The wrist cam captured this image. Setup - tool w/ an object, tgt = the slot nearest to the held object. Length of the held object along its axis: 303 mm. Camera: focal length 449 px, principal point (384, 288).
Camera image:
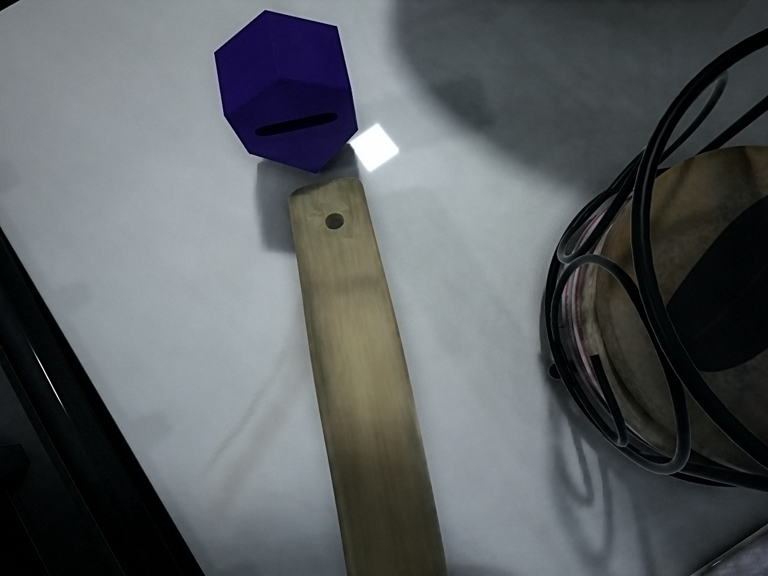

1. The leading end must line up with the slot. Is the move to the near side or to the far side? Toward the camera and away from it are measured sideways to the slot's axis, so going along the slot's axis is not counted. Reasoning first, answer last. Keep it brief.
Leading end at (324, 186), slot at (296, 124)
Gap along the axis ≈ 16.4 mm
Pushed straight in, it lands at (316, 144)
Its miss has a component of 22.8 px to the far side
Scale that way ≈ 1.65 px/mm
Offset = 22.8 / 1.65 = 13.8 mm
Answer: Near side
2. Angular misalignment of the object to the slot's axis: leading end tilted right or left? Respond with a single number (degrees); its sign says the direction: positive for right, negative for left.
1
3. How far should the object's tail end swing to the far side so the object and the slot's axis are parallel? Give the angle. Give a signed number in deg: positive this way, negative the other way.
15
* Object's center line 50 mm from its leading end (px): (348, 312)
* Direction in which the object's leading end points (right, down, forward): [-0.21, -0.86, 0.46]
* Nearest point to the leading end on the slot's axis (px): (305, 169)
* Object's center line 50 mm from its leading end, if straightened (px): (352, 324)
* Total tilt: 15 deg
